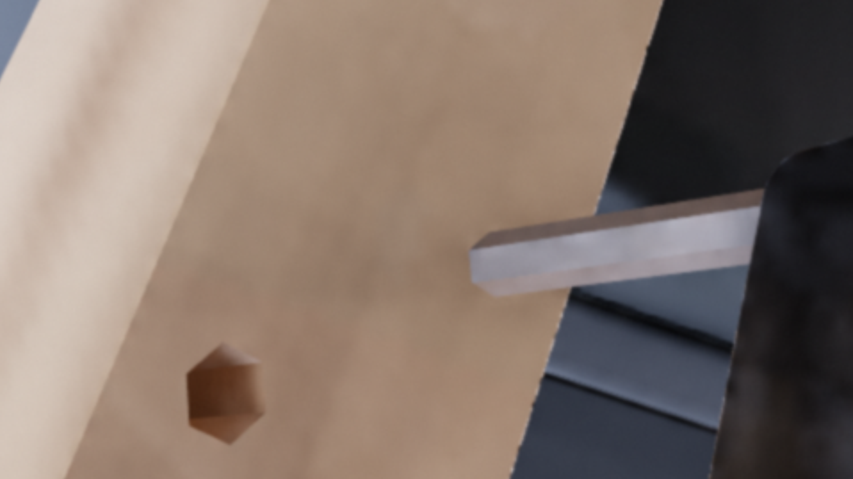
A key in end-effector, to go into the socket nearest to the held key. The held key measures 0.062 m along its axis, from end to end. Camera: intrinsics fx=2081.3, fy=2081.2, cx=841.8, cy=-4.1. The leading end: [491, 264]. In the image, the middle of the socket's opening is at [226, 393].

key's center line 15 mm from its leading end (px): [646, 242]
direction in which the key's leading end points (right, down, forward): [-0.76, 0.17, 0.62]
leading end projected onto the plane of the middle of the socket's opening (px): [238, 303]
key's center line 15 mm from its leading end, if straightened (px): [637, 242]

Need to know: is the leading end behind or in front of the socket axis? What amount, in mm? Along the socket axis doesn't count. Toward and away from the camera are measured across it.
1.7 mm behind

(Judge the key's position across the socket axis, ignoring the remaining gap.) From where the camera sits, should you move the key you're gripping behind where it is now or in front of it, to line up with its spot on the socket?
In front

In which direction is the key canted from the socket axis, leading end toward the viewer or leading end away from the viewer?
toward

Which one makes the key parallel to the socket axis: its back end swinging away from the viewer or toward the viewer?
toward

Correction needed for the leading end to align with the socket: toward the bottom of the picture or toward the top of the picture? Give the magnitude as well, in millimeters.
6.8 mm down

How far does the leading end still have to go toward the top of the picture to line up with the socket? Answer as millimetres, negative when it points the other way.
-6.8
